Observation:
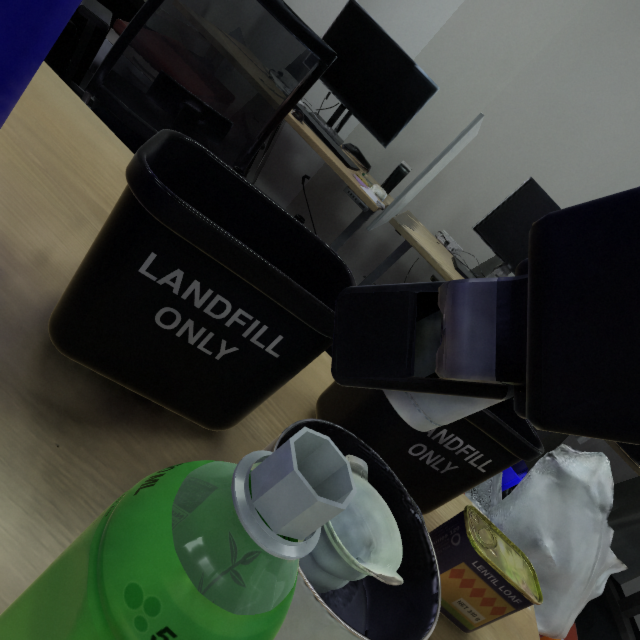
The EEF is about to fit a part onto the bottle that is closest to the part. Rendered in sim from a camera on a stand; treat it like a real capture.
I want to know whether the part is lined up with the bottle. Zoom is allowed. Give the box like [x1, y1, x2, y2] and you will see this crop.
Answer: [210, 250, 530, 570]
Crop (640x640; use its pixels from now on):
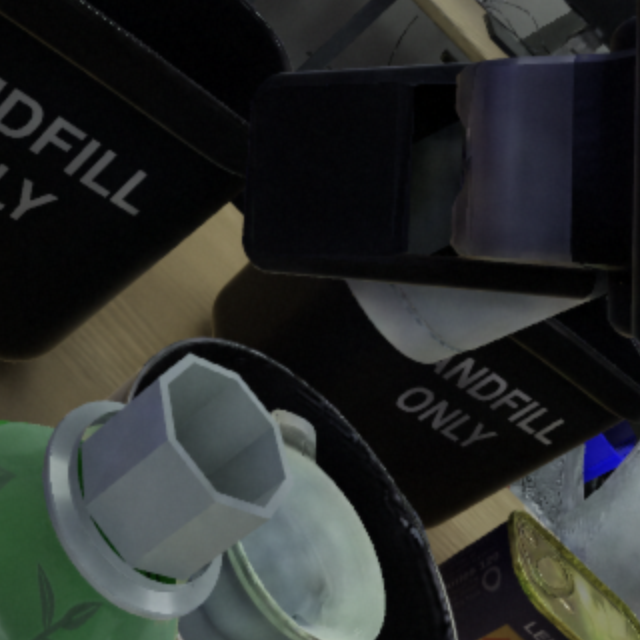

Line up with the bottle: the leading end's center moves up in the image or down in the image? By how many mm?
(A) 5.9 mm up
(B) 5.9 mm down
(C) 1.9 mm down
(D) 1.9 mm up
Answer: B

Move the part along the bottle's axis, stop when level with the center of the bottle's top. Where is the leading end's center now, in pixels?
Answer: (202, 394)

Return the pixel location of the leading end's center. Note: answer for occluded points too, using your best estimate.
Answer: (381, 248)

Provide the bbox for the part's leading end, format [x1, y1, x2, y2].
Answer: [310, 141, 444, 364]

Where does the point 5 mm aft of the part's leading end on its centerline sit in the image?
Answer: (416, 231)

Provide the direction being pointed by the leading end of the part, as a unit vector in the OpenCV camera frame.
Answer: [-0.77, 0.45, 0.45]

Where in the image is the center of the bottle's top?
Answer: (227, 431)

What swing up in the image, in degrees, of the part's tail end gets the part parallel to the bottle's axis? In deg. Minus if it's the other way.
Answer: 13.0
